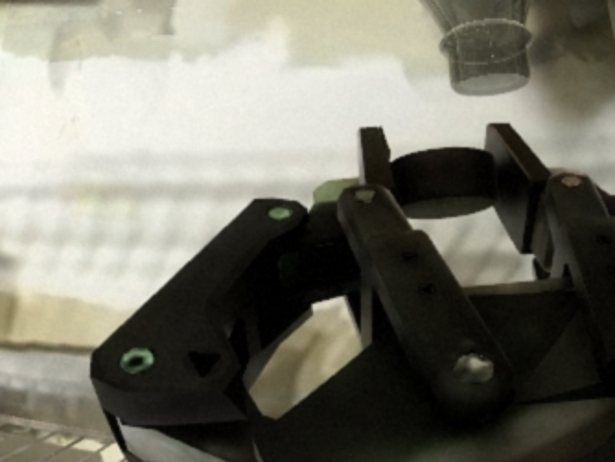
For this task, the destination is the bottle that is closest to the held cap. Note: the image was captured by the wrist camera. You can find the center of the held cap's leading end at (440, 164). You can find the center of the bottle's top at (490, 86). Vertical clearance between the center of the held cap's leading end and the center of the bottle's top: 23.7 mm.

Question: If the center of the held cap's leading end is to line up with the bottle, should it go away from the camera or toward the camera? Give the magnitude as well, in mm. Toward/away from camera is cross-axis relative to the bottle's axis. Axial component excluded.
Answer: Away, 8.4 mm
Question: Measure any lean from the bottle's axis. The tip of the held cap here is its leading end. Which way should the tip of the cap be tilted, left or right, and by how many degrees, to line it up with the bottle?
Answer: Right, 2 degrees
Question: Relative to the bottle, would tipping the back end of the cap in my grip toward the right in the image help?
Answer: No
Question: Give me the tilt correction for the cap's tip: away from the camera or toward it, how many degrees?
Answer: Toward the camera, 7°
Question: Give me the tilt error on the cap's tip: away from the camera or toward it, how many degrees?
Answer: Away from the camera, 7°
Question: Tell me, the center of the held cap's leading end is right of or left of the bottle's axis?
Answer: Left
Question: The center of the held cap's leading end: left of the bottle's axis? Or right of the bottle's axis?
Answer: Left
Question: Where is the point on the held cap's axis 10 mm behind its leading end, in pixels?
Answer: (443, 199)
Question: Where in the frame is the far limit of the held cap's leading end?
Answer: (444, 177)
